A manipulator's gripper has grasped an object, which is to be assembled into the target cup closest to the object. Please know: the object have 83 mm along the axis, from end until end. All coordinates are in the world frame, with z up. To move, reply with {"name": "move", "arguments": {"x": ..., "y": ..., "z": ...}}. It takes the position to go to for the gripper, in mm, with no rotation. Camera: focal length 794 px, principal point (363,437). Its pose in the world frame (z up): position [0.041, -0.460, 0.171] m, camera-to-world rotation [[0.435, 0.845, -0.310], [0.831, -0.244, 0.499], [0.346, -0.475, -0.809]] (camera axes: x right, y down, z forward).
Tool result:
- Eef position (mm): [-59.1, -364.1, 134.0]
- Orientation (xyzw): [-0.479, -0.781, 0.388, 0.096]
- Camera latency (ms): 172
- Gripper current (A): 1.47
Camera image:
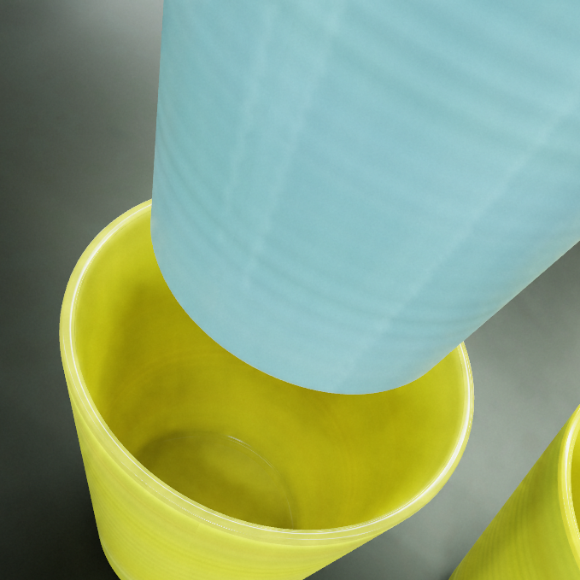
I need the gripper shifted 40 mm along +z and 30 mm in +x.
{"name": "move", "arguments": {"x": -29.1, "y": -364.1, "z": 174.0}}
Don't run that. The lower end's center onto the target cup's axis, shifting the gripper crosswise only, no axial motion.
{"name": "move", "arguments": {"x": -53.9, "y": -366.7, "z": 134.0}}
